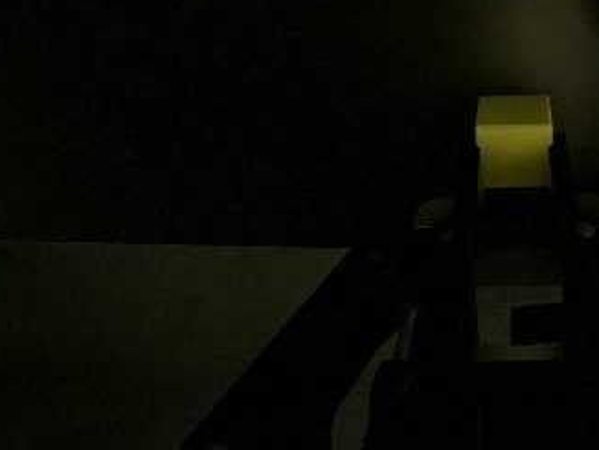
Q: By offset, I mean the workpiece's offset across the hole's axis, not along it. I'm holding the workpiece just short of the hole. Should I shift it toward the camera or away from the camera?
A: I should shift it toward the camera.

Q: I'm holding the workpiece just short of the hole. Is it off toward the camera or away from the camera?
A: It's off away from the camera.

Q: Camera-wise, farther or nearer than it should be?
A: Farther

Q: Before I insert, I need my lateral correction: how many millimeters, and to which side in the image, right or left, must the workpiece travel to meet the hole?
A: 3 mm, left

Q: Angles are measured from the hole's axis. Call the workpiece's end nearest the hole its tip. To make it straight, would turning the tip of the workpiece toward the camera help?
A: No

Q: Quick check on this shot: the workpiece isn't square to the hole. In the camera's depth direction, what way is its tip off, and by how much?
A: Toward the camera, 6°

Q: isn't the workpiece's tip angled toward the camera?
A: yes
